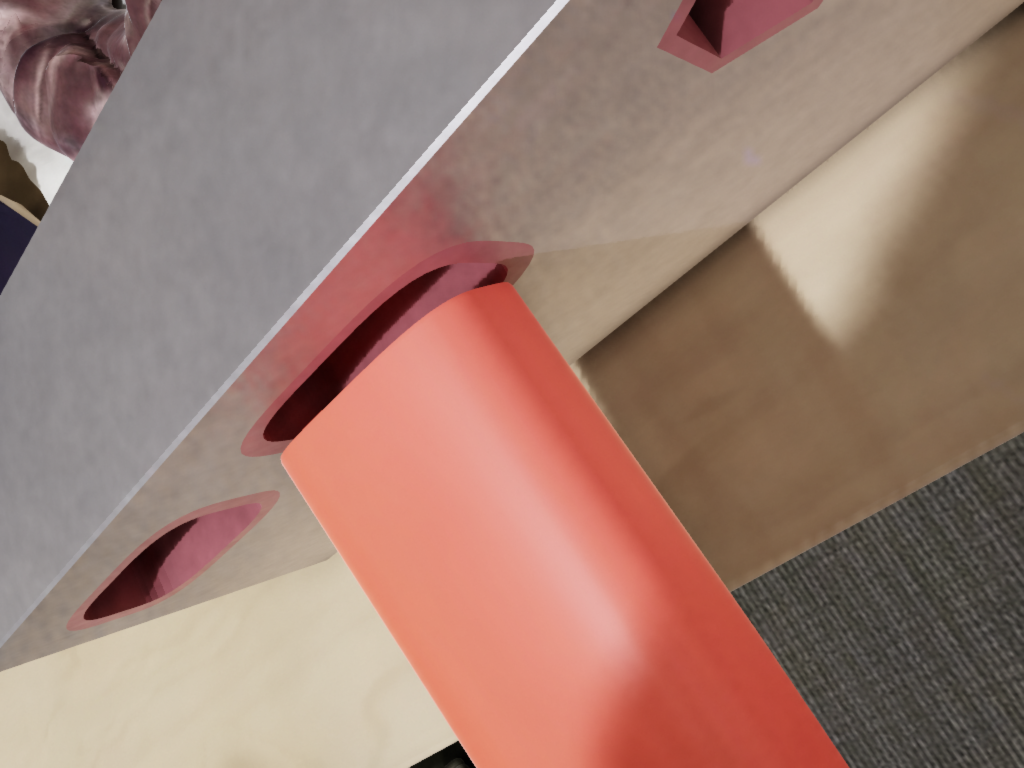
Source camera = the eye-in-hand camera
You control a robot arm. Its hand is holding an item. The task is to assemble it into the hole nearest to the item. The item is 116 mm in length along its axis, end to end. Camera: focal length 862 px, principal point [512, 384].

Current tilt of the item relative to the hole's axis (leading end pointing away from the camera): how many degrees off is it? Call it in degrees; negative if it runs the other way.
-6
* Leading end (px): [390, 375]
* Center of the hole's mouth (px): [381, 359]
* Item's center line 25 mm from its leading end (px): [498, 538]
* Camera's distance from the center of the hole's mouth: 11.3 cm
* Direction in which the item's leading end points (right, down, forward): [-0.56, -0.82, 0.14]
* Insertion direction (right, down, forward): [-0.48, -0.84, 0.25]
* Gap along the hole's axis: 3 mm
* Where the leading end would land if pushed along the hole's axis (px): [381, 359]
